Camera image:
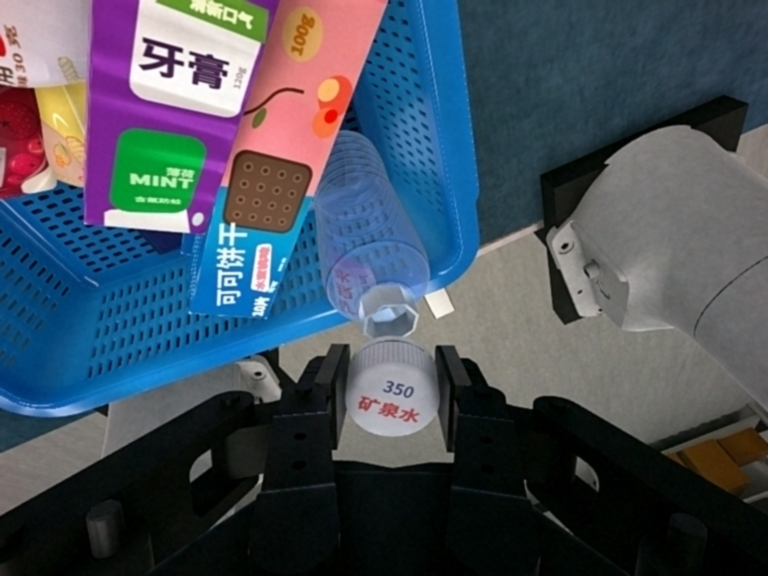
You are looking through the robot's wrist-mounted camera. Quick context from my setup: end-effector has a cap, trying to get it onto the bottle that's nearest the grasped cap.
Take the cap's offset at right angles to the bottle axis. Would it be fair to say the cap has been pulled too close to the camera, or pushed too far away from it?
pulled
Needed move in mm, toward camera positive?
-15 mm
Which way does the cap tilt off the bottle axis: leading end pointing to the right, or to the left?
right
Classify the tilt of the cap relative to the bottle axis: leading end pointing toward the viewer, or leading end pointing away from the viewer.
away
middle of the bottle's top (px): (391,324)
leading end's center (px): (392,371)
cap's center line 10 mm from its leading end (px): (392,389)
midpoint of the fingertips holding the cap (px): (392,374)
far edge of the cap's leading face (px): (399,404)
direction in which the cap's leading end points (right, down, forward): [0.01, -0.45, 0.89]
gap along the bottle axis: 37 mm
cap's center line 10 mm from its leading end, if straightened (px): (398,394)
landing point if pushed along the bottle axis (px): (374,305)
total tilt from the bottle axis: 20°
